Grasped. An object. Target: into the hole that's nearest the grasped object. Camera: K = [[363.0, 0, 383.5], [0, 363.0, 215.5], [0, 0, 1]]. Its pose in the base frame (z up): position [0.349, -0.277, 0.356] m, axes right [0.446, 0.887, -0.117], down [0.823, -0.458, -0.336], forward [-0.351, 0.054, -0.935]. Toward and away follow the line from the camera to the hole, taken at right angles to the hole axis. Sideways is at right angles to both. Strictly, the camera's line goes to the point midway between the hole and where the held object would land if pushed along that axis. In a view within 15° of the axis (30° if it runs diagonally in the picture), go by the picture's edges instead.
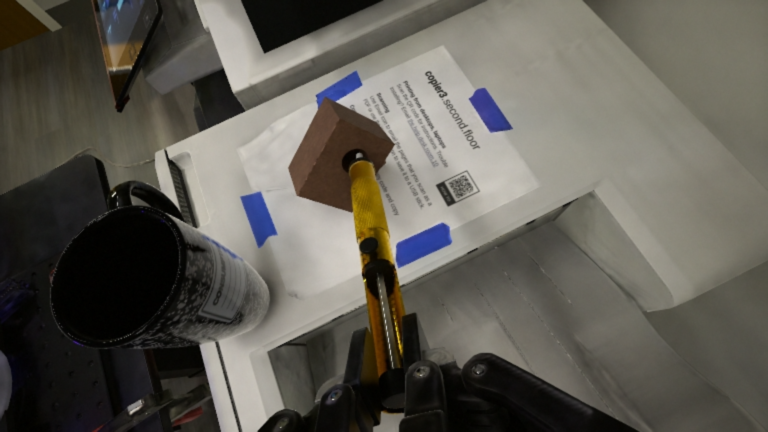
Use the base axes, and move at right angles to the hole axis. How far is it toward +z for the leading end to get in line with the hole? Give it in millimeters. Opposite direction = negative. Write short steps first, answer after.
Move to the right ≈ -5.2 mm, along [-0.05, 0.99, 0.10]
Move further from the camera ≈ 3.7 mm, along [0.44, 0.11, -0.89]
z: -5.2 × 0.1 + 3.7 × -0.89 = -3.8 mm
Answer: -3.8
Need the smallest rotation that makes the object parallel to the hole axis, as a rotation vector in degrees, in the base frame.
[-5, 2, 11]
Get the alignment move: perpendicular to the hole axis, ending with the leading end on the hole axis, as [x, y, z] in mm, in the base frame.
[1.9, -4.7, -3.8]
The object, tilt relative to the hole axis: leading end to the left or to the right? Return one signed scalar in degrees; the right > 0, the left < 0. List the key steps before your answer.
Leading end at (359, 155)
50 mm back along its center line: (365, 193)
If it were straight, that would be at (380, 189)
The difference has a component of 15.0 px to the left
At about 1.45 px/mm, that's 15.0 / 1.45 = 10.3 mm
Its back end leans asin(10.3 / 50) = 12° that way, so its leading end points to the right
Answer: 12
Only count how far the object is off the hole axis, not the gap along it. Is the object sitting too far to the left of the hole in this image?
No
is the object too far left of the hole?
no
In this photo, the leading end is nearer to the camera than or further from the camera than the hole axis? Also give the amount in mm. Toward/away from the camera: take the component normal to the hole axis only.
Nearer, 3.7 mm
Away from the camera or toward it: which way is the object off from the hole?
toward
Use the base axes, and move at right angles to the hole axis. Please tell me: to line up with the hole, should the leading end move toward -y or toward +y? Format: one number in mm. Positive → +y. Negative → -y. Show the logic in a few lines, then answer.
Move to the right ≈ -5.2 mm, along [-0.05, 0.99, 0.10]
Move further from the camera ≈ 3.7 mm, along [0.44, 0.11, -0.89]
y: -5.2 × 0.99 + 3.7 × 0.11 = -4.7 mm
Answer: -4.7
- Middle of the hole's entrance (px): (355, 161)
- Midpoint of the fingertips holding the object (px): (391, 339)
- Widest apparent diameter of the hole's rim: 28 px
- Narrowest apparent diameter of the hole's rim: 24 px
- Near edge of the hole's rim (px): (348, 151)
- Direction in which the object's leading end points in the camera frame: [-0.14, -0.65, 0.75]
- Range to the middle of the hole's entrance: 29.5 cm
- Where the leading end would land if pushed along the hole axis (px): (358, 154)
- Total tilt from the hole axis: 12°
